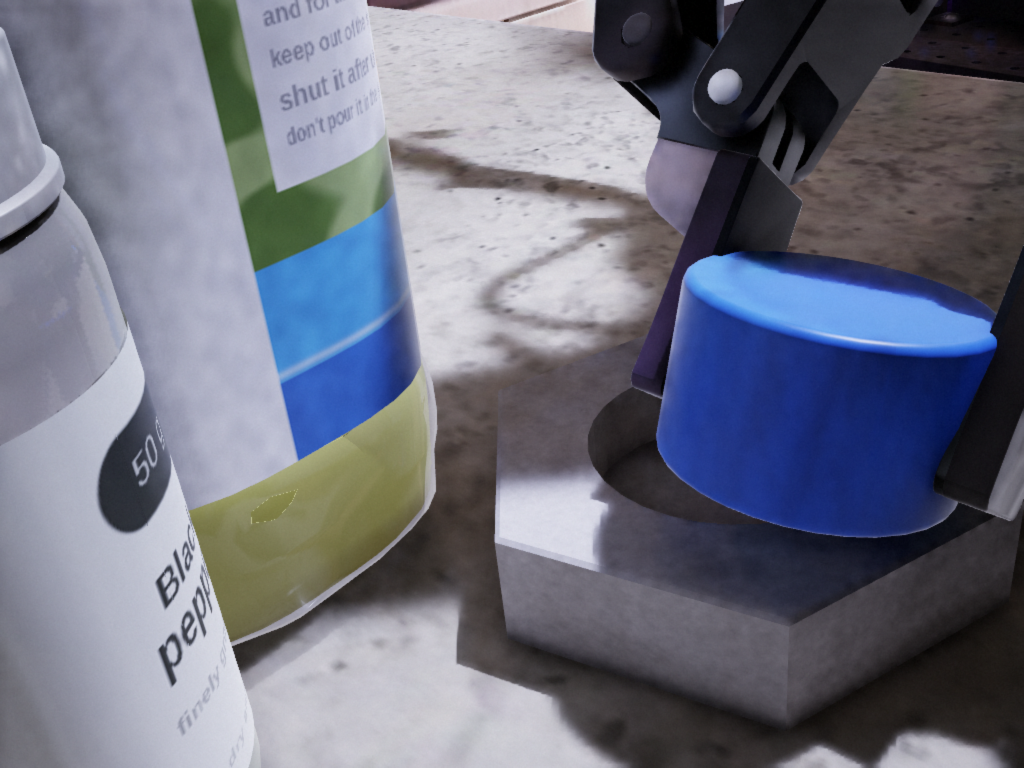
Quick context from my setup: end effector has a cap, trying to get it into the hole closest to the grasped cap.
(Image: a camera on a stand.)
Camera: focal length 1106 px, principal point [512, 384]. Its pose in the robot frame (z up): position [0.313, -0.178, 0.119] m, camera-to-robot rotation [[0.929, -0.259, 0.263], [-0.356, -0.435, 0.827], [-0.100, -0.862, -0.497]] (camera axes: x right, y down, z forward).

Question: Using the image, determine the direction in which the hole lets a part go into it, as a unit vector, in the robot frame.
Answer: [0.00, 0.00, -1.00]
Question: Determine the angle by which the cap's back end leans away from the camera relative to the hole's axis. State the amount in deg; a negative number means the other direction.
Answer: 10.5
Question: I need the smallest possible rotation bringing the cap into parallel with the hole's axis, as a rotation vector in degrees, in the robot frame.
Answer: [4, -14, 0]
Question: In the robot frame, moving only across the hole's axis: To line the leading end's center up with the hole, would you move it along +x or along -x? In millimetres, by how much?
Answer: +x, 1 mm
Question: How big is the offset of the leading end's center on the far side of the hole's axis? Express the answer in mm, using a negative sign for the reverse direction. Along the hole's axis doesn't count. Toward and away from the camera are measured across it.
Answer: -19
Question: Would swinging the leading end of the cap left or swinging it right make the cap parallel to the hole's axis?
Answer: right
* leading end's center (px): [802, 467]
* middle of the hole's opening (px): [730, 436]
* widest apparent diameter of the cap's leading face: 308 px
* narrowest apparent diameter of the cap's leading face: 118 px
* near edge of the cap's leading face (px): [811, 537]
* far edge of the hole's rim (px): [735, 365]
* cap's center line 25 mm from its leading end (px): [838, 299]
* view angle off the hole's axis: 56.9 deg
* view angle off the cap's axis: 66.6 deg
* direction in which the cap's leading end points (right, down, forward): [-0.10, 0.92, 0.37]
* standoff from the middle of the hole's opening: 8 mm
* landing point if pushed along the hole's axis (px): [800, 509]
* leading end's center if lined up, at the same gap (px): [730, 396]
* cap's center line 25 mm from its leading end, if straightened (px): [807, 309]
